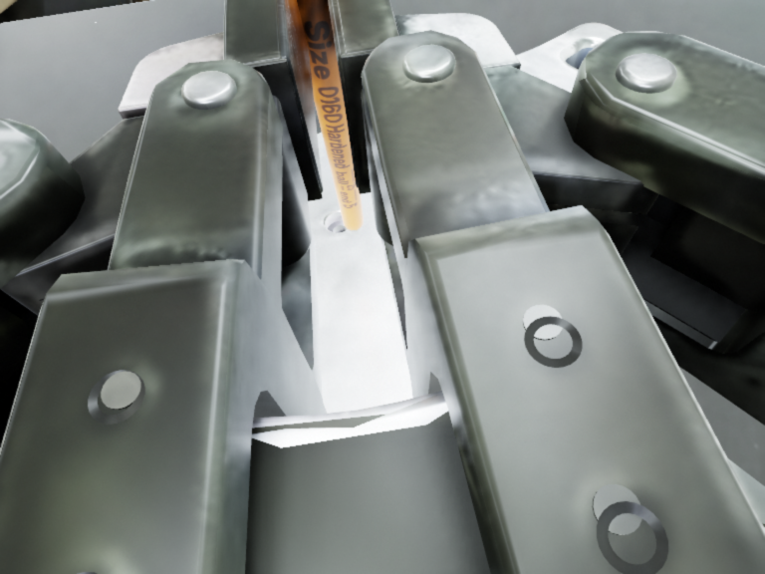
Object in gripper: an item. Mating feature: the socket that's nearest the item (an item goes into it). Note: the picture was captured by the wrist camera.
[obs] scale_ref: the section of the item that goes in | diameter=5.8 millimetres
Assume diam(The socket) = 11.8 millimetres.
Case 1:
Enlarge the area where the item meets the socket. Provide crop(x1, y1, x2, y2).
crop(270, 150, 470, 350)
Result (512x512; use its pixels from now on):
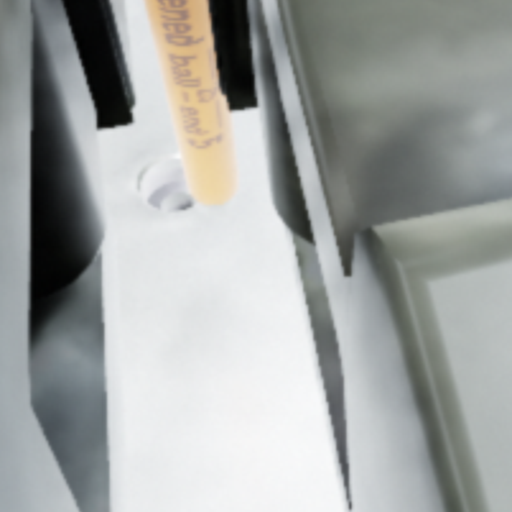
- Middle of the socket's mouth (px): [174, 182]
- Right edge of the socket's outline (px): [208, 176]
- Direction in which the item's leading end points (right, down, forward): [0.00, 0.21, 0.98]

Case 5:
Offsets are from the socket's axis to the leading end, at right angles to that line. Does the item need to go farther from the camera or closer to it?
Farther from the camera, by 19 mm.

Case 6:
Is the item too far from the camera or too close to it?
Too close to the camera, by 19 mm.
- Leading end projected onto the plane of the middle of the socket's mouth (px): [226, 263]
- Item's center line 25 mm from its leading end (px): [206, 146]
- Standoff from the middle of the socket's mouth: 15 mm

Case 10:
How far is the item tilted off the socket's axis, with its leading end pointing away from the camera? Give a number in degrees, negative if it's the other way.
21.2

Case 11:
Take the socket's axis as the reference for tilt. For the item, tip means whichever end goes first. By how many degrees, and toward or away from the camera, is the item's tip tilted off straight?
21.2 degrees, away from the camera.
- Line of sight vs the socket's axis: 41.3°
